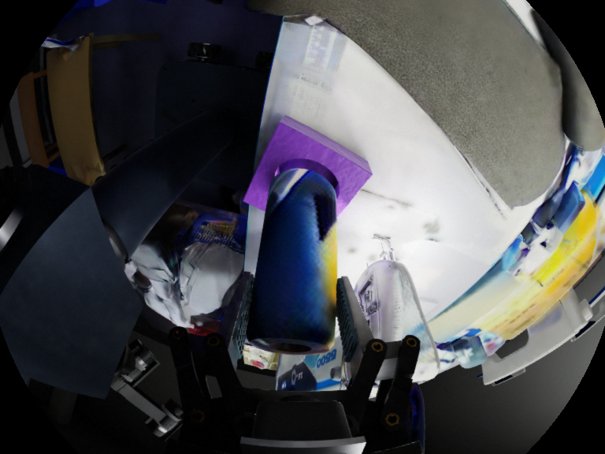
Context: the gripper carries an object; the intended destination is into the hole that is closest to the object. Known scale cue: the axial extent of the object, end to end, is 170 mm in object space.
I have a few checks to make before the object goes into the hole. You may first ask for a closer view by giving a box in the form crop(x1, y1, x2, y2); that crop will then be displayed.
crop(170, 40, 500, 370)
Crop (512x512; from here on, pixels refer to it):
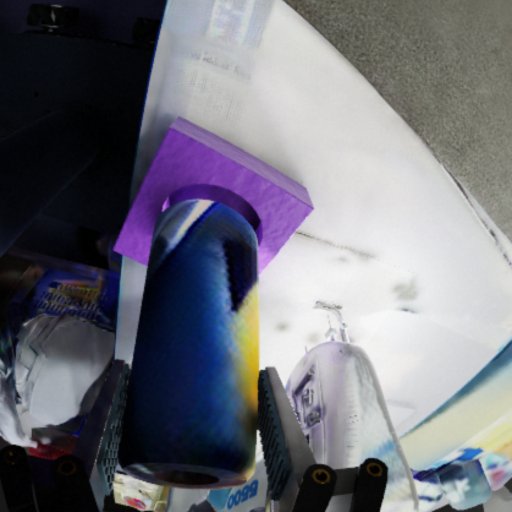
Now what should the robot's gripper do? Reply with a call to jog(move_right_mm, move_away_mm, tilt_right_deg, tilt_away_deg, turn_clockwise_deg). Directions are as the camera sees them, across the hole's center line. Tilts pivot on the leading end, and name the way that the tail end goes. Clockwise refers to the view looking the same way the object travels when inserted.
jog(2.9, -4.5, -5, -3, 0)
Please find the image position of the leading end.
x=206, y=236
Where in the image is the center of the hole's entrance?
x=212, y=225
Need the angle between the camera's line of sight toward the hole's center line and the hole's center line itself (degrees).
30.1 degrees
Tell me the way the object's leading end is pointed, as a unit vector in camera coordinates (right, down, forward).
[0.02, -0.70, 0.71]
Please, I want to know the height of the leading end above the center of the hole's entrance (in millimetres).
9.7 mm
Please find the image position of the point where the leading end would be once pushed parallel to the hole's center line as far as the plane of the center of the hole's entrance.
x=208, y=230
